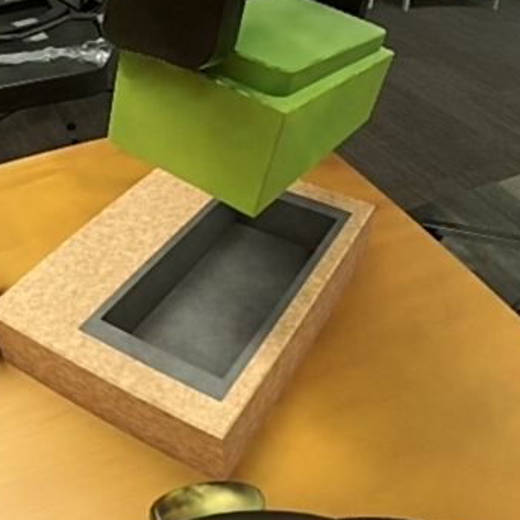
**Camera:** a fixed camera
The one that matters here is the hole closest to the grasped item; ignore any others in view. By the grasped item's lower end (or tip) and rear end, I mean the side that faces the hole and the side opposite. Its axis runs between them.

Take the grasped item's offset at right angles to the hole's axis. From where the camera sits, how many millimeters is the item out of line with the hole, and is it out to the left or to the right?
5 mm, to the right
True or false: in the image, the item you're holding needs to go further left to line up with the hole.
True
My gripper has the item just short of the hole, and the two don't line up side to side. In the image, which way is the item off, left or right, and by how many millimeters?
Right, 5 mm
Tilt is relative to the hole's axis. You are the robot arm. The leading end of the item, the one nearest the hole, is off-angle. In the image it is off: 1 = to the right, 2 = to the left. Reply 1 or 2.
2
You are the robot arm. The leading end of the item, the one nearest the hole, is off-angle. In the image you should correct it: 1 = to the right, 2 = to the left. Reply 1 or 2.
1
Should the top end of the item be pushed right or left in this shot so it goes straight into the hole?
Left.
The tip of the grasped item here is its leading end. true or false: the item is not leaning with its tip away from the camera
true
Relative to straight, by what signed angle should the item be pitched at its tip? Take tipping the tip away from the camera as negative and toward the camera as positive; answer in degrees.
-2°
